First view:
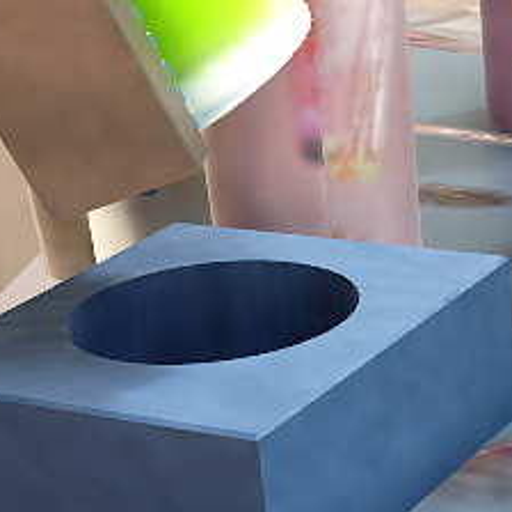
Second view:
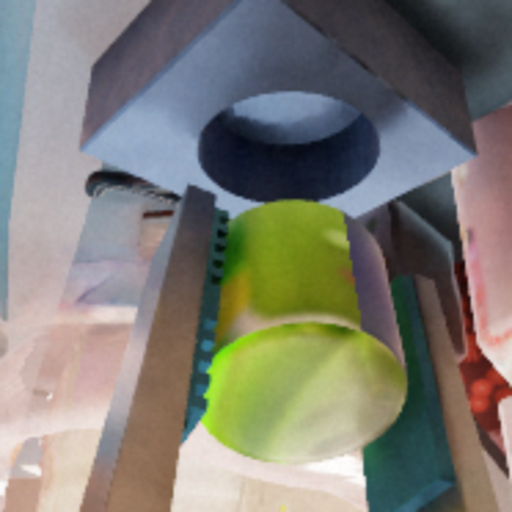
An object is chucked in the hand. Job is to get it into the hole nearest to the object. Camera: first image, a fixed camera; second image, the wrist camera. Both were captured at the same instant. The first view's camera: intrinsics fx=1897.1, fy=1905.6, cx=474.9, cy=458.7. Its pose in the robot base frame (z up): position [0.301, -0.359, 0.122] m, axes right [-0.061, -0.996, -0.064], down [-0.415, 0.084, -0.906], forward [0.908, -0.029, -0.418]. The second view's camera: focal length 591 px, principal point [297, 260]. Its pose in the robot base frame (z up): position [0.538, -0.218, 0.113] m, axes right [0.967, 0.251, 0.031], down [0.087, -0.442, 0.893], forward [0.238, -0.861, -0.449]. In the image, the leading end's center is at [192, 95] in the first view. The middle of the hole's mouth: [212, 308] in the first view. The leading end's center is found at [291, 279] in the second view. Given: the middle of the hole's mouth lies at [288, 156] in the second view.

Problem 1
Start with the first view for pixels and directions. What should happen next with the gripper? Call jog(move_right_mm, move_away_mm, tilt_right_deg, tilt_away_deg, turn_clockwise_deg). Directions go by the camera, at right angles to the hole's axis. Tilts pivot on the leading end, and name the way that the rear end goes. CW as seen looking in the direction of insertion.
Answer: jog(-1.0, 0.2, 27, 2, 0)
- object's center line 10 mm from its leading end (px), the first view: [151, 35]
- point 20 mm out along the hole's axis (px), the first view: [195, 177]
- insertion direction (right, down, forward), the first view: [0.06, 0.91, 0.42]
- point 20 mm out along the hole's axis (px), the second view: [291, 229]
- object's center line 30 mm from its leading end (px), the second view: [300, 384]
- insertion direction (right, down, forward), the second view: [-0.03, -0.89, 0.45]
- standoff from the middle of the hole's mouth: 31.9 mm
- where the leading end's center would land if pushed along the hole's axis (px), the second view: [287, 158]
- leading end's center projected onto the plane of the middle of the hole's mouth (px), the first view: [219, 308]
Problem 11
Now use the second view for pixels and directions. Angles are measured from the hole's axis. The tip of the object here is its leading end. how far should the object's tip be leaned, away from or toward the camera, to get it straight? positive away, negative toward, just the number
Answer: -26.9°
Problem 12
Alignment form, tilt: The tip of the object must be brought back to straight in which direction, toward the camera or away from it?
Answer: The tip must be brought back 26.9° toward the camera.
